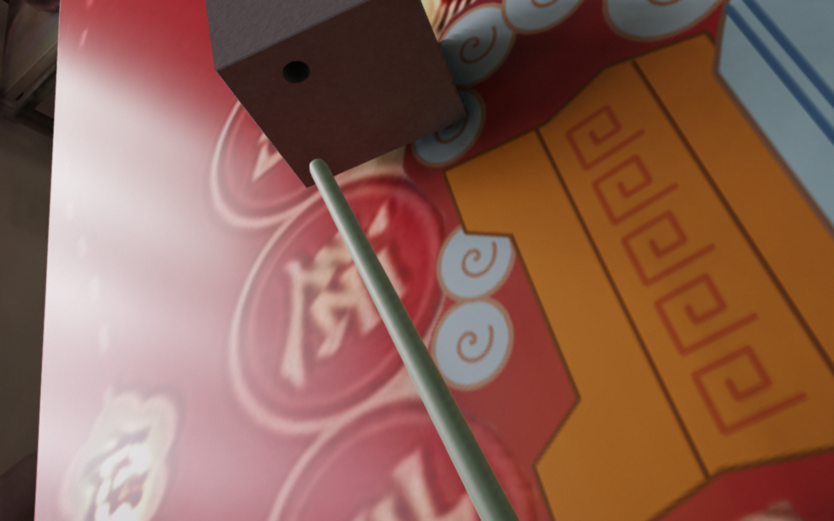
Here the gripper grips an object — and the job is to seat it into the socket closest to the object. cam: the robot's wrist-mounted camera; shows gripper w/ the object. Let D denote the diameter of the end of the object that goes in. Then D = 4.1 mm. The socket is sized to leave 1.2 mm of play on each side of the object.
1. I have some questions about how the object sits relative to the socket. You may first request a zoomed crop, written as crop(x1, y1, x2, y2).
crop(140, 0, 440, 300)
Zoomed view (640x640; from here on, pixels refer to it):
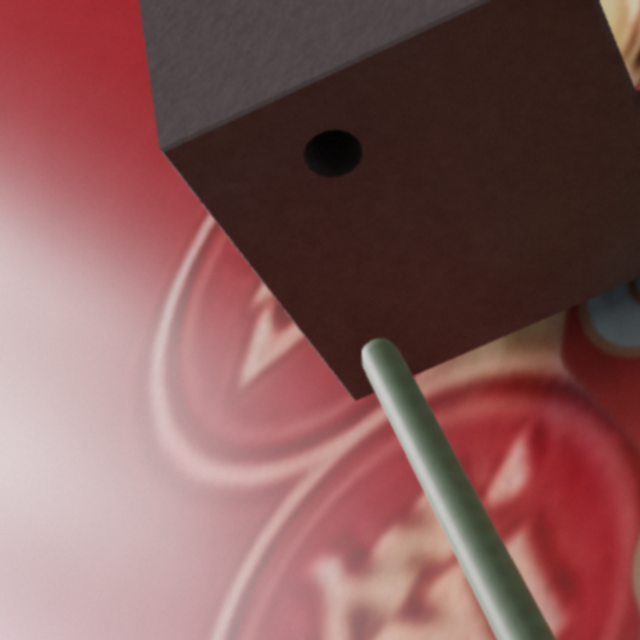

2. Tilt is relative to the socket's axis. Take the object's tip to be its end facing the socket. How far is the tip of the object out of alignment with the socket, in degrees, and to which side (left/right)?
10 degrees, left

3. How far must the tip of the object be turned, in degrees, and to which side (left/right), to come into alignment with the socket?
10 degrees, right

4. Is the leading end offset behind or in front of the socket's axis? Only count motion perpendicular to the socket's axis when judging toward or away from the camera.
In front

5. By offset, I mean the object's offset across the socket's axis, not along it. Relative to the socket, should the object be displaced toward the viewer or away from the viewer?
Away from the viewer
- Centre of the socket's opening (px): (333, 153)
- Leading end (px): (374, 346)
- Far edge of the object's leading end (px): (377, 359)
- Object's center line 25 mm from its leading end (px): (470, 530)
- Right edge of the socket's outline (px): (362, 148)
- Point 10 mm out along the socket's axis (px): (347, 212)
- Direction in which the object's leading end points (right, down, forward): [-0.42, -0.73, 0.54]
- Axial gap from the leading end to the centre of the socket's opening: 33.8 mm
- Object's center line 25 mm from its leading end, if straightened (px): (421, 545)
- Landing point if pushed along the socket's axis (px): (324, 129)
